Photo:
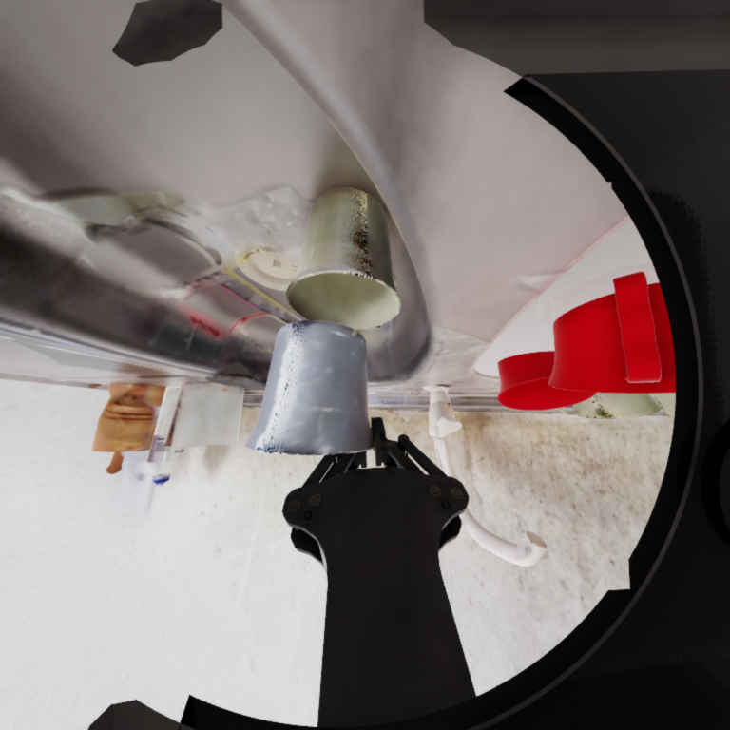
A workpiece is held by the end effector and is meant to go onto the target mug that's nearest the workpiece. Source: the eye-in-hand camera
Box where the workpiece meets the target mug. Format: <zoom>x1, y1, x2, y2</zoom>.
<zoom>230, 220, 500, 490</zoom>
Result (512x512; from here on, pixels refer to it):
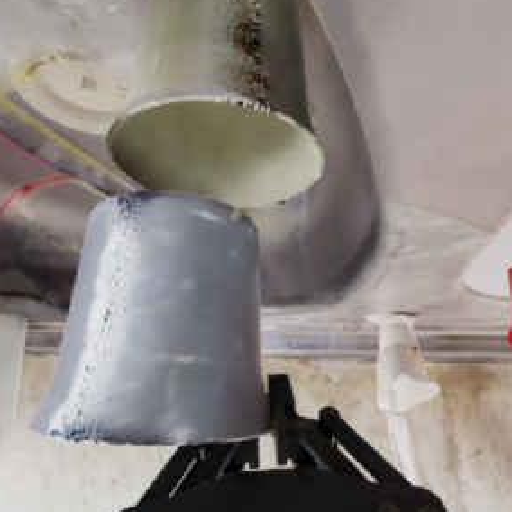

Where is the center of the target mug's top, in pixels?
x=217, y=166

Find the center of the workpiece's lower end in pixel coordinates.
x=178, y=216

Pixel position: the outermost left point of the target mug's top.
x=107, y=154

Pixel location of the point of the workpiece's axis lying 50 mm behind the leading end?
x=169, y=333

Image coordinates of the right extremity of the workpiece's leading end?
x=249, y=222

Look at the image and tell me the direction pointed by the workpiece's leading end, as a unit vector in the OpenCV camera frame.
[0.03, -0.98, 0.21]

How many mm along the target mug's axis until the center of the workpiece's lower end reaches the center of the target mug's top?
19.6 mm

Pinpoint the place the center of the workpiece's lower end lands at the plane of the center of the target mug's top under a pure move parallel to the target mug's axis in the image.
x=181, y=175

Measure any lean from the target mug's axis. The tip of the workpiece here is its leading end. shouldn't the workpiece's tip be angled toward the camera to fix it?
no

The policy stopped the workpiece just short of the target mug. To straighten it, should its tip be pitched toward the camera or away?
Its tip should be pitched away from the camera.

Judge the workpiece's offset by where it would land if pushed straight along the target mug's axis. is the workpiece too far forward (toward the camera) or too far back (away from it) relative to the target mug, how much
too far back, 11.2 mm

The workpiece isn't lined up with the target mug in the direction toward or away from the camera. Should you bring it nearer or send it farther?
Nearer

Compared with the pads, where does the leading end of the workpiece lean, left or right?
Right
